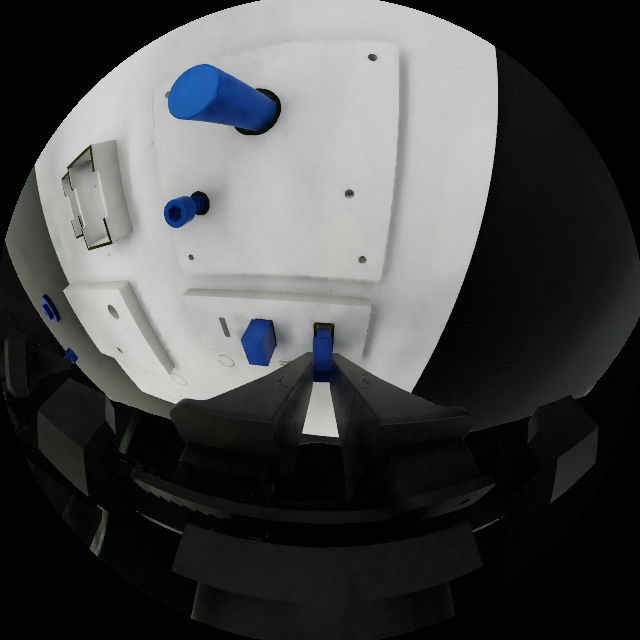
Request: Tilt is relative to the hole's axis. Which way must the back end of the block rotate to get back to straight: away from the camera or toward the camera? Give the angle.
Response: Away from the camera, 3°

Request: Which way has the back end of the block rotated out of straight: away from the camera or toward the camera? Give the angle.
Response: Toward the camera, 3°

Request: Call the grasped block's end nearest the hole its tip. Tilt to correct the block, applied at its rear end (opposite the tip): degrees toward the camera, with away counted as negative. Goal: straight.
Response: -3°

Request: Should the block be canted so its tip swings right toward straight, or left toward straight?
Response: Right

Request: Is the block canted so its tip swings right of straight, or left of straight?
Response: Left

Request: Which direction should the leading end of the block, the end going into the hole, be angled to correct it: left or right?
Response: right
